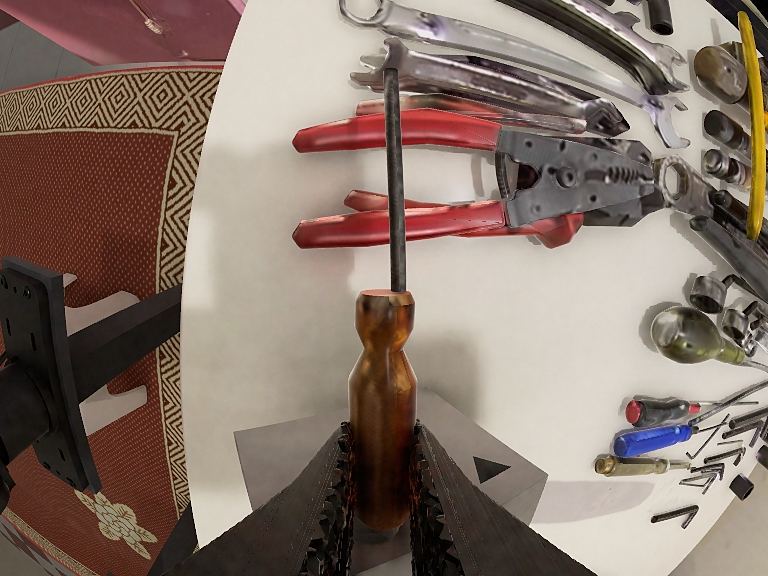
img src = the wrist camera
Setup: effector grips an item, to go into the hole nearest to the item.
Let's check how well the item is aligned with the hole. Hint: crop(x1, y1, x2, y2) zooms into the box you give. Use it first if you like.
crop(220, 266, 530, 576)
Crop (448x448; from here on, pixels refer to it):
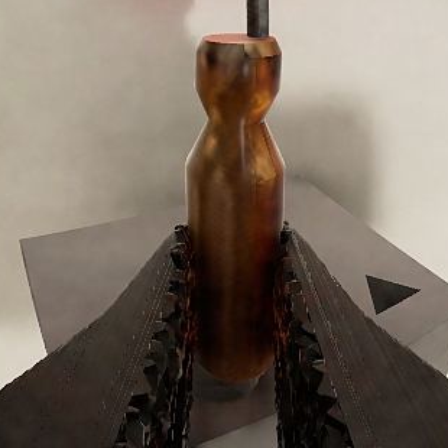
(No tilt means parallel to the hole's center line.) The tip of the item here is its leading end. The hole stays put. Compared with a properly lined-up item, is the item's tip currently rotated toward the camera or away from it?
The tip is rotated 6° toward the camera.
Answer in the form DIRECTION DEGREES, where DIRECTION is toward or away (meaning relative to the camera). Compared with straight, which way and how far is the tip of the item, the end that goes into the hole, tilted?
toward 6
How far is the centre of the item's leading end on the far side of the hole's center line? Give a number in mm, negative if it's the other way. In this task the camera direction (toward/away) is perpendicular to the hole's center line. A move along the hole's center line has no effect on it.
-0.3
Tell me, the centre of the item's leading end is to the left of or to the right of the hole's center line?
Right
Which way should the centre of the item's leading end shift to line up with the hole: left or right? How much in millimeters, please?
Left, 3.8 mm
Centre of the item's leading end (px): (234, 359)
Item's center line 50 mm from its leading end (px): (236, 138)
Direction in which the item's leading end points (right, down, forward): [-0.01, 0.99, 0.12]
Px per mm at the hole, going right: 4.8
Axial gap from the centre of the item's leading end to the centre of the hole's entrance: 3.7 mm
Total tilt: 6°
